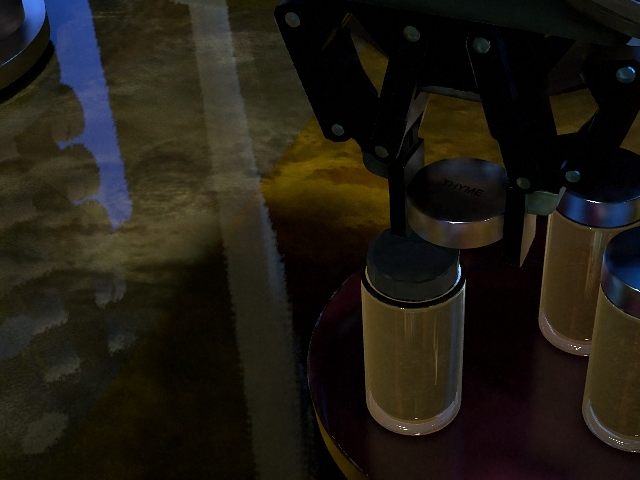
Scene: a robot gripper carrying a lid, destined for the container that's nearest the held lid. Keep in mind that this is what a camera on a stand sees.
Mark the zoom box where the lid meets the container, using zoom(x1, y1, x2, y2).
zoom(290, 50, 640, 400)
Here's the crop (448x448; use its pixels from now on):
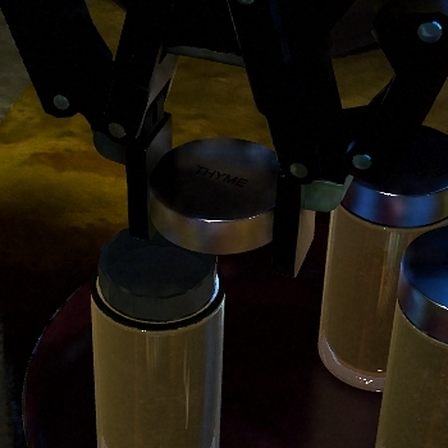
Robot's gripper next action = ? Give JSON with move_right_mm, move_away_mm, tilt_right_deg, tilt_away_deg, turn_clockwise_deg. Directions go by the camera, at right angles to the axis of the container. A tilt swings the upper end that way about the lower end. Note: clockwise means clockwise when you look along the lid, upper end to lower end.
{"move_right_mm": -19.3, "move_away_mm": -5.7, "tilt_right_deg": 1, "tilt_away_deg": 0, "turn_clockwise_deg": 0}
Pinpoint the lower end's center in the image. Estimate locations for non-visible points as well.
(220, 209)
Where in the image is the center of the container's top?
(157, 259)
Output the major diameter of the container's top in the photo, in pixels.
118 px
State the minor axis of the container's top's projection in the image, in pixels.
76 px
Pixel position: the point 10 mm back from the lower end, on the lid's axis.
(220, 184)
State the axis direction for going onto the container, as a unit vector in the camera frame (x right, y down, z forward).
[0.06, 0.77, 0.64]
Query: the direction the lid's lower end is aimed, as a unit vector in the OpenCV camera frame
[0.08, 0.77, 0.63]
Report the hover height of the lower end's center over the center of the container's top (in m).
0.0157 m
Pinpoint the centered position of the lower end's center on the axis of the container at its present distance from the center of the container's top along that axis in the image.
(157, 220)
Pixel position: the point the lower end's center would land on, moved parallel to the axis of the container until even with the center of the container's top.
(219, 248)
